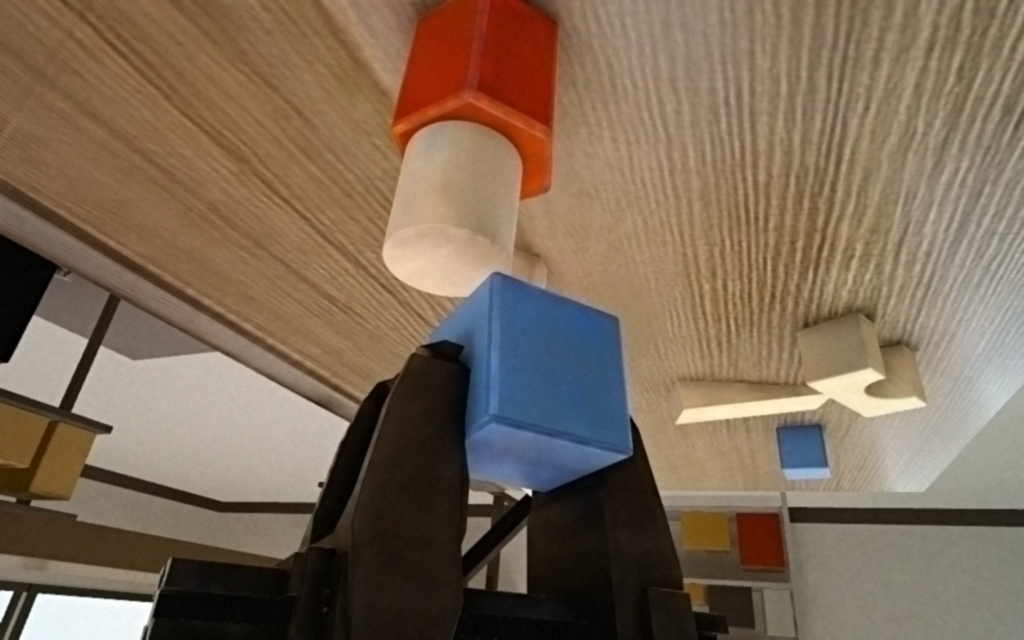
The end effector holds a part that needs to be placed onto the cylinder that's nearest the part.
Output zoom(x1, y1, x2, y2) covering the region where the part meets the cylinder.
zoom(300, 140, 800, 640)
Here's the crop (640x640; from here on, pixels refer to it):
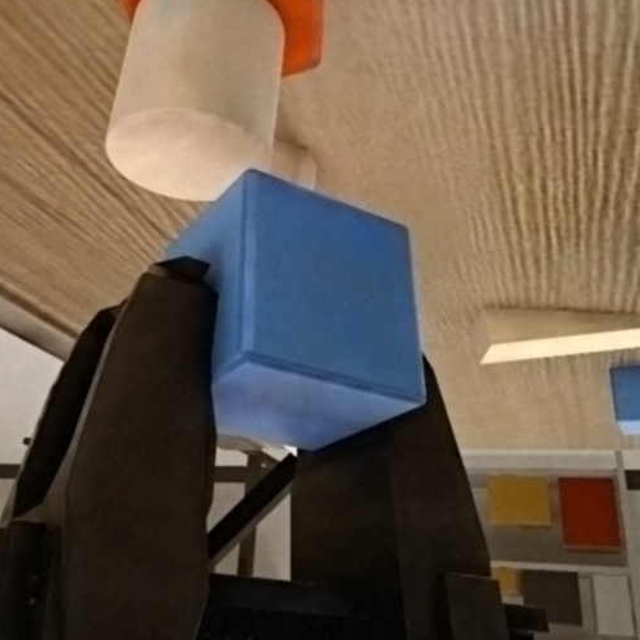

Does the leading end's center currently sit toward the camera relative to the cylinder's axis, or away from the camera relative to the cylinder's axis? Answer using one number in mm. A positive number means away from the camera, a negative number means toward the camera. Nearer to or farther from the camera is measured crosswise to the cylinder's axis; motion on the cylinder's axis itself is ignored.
-5

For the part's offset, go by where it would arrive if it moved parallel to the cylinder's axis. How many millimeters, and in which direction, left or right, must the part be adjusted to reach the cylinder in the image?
17 mm, left

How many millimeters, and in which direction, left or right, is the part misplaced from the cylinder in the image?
17 mm, right

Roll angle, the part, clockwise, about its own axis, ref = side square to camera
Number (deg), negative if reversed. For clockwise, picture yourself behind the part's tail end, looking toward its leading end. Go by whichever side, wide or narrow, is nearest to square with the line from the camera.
+32.7

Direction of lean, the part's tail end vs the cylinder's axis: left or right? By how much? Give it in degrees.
3.5 degrees right

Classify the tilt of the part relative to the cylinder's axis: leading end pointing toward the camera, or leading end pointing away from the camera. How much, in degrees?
4.9 degrees away

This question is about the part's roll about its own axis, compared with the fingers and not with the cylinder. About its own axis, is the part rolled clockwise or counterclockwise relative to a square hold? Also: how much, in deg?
1.2 degrees counterclockwise

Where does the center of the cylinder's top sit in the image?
(187, 161)

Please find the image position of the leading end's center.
(283, 237)

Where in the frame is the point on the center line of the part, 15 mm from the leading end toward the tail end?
(283, 323)

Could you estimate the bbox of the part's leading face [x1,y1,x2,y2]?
[162, 162, 412, 294]

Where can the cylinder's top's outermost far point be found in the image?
(187, 201)

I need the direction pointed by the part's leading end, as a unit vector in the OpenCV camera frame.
[0.01, -0.85, 0.53]

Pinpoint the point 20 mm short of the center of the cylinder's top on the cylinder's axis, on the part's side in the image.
(171, 265)

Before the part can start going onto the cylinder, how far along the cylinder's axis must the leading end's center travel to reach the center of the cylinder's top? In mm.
15 mm

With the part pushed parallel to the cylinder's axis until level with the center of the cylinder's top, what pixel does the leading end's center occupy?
(290, 157)
